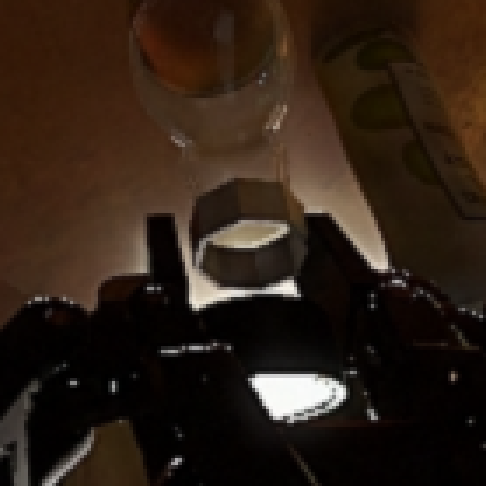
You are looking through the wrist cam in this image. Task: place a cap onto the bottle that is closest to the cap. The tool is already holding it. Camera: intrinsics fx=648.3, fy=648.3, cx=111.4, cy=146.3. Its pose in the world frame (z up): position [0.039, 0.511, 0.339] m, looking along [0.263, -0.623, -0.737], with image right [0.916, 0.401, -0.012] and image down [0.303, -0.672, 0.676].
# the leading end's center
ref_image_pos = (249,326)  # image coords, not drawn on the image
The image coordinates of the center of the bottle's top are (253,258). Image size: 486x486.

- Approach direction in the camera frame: [0.01, -0.68, 0.74]
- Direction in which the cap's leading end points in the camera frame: [-0.03, -0.78, 0.63]
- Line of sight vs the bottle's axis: 53°
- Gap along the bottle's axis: 18 mm
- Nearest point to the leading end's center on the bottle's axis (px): (265,323)
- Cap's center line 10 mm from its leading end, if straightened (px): (256,366)
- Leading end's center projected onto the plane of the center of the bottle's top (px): (238,261)
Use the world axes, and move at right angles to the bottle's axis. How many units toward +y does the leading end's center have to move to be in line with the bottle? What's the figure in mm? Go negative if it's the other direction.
3
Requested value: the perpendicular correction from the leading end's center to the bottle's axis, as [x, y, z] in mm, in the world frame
[2.6, 2.5, 0.0]
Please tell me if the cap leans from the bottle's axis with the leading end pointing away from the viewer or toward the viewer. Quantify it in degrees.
9° toward
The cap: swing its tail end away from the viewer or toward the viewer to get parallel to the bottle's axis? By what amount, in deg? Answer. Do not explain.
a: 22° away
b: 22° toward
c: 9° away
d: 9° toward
d
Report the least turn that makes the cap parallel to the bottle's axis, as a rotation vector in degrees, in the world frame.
[-7, -6, 0]
